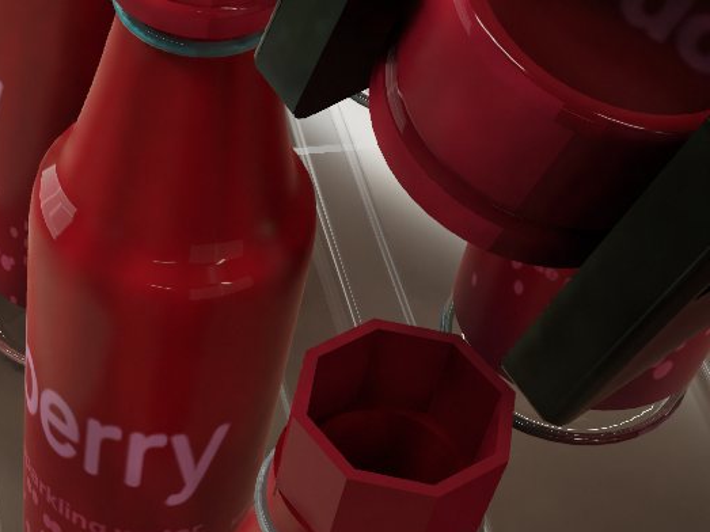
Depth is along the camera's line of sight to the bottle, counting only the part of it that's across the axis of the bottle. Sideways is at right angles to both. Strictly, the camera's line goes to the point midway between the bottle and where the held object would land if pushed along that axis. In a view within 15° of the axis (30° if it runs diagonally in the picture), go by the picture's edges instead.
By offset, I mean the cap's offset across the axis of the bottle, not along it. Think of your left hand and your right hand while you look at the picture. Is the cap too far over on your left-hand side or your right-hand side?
It's too far over on the right-hand side.

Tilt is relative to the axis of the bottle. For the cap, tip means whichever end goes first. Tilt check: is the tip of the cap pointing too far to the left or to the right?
left

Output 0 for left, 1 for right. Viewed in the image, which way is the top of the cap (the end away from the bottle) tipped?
1

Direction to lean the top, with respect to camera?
Away from the camera.

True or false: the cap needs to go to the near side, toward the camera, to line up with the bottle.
True

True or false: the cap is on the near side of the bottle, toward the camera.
False
